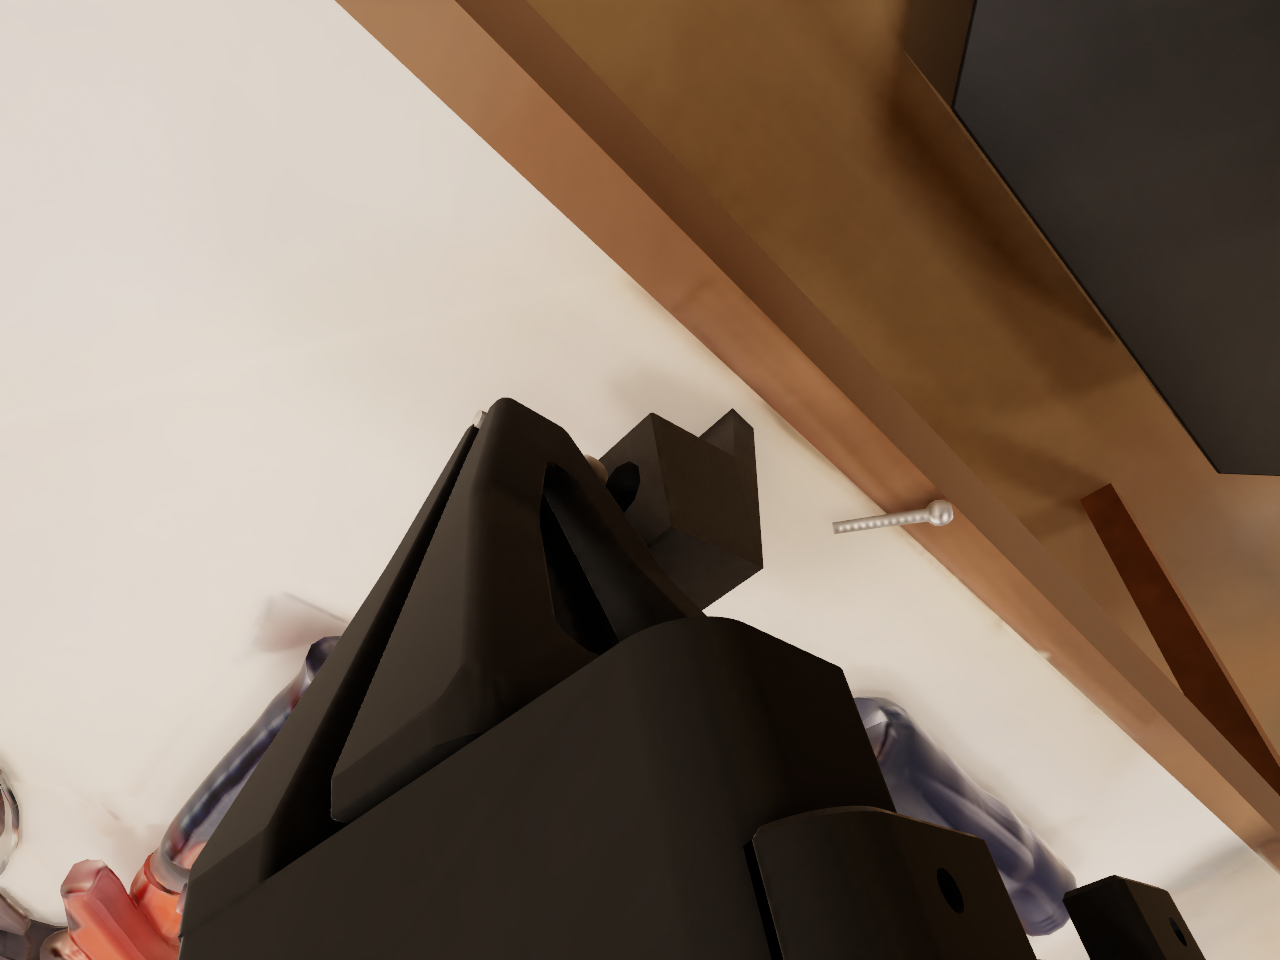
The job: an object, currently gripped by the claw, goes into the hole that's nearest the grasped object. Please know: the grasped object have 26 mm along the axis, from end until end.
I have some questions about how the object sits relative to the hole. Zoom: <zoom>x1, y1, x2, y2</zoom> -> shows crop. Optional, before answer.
<zoom>560, 430, 670, 540</zoom>
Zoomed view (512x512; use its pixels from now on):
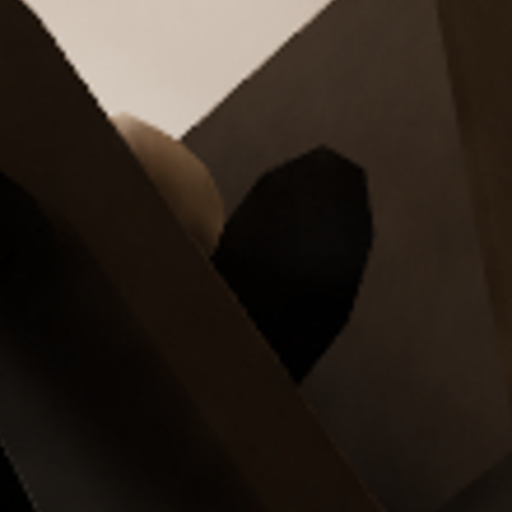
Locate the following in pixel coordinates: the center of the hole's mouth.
(277, 280)
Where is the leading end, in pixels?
(193, 237)
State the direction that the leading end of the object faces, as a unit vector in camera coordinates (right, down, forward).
[0.75, 0.38, 0.55]
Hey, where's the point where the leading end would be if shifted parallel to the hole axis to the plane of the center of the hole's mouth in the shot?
(243, 260)
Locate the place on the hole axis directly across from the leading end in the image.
(227, 257)
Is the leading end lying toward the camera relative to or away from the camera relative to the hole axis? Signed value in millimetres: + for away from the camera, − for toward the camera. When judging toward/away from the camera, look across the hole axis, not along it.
2.9
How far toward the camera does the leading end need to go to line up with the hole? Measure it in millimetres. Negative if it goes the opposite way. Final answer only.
2.9
